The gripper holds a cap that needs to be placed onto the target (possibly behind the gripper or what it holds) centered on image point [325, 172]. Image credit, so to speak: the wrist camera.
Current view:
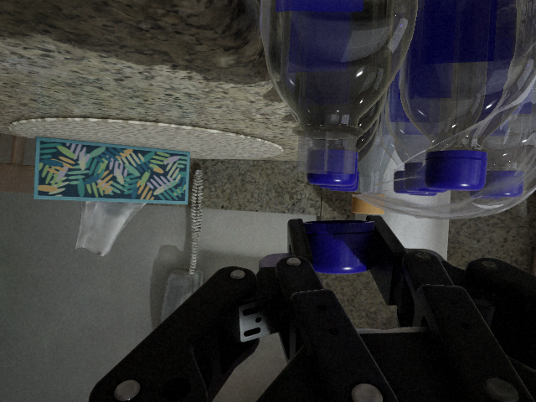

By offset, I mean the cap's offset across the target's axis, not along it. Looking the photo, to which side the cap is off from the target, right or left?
Right
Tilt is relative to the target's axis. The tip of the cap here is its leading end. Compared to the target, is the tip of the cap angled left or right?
Left.
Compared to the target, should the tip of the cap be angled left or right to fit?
Right.
